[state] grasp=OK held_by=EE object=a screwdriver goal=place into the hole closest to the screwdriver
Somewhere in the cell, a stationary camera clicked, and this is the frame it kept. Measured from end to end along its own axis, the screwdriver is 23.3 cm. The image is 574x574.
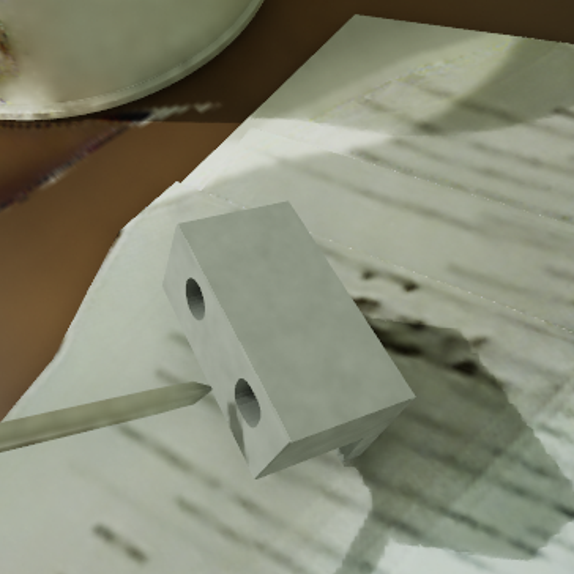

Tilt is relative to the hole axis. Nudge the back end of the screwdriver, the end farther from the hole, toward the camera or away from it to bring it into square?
Away from it
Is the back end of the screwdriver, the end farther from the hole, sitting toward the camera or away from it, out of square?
Toward the camera
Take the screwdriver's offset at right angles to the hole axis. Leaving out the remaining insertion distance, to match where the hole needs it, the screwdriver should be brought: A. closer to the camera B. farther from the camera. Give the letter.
A
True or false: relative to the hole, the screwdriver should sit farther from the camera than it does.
False
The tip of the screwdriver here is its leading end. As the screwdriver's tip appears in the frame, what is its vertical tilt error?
Tip tilted down
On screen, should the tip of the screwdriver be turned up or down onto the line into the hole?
up
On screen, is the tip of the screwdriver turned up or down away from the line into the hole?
down
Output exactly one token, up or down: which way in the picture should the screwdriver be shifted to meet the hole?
down
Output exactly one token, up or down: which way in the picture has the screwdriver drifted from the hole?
up
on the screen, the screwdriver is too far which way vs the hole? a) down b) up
b
